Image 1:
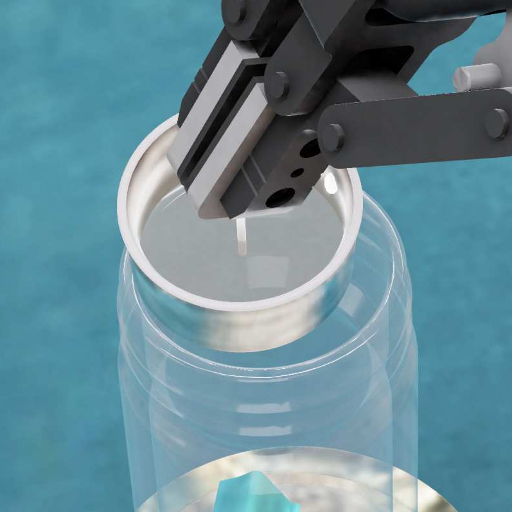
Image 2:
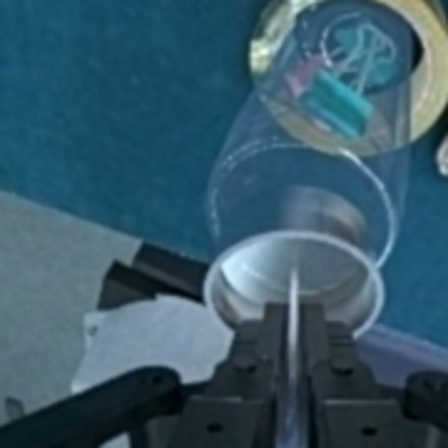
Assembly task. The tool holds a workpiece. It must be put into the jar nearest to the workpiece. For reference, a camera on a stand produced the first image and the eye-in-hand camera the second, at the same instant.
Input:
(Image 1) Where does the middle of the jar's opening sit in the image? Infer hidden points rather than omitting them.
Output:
(262, 266)

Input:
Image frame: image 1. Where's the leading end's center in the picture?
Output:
(242, 253)

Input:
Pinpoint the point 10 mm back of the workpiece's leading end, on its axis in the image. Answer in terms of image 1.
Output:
(241, 230)

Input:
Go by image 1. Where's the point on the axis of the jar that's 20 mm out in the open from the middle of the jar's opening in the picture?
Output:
(259, 205)

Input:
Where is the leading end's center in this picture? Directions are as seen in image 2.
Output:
(294, 247)

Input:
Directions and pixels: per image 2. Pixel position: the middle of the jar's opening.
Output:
(299, 224)

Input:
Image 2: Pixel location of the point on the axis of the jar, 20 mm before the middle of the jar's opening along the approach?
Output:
(286, 265)

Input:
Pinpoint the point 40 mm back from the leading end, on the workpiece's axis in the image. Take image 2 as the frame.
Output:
(292, 352)

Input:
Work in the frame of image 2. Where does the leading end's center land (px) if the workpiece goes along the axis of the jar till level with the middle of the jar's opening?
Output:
(298, 234)

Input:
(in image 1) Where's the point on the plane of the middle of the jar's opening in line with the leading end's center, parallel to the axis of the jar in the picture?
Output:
(243, 272)

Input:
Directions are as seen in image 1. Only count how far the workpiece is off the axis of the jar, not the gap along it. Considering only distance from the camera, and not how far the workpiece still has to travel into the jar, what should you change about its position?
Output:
Move it farther from the camera

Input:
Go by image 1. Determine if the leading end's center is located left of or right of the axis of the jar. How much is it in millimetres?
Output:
left, 4 mm

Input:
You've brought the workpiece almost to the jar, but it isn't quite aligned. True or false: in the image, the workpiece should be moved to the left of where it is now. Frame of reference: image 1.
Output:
False

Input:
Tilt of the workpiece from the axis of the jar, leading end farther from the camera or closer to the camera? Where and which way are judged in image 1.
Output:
farther

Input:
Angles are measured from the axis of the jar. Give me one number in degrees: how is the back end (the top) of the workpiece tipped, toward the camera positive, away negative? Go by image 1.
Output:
+11°

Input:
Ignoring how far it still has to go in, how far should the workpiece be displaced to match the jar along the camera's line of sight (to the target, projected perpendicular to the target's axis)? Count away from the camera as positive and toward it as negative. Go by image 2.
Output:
-4 mm

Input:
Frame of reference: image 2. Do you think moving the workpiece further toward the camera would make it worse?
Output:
No
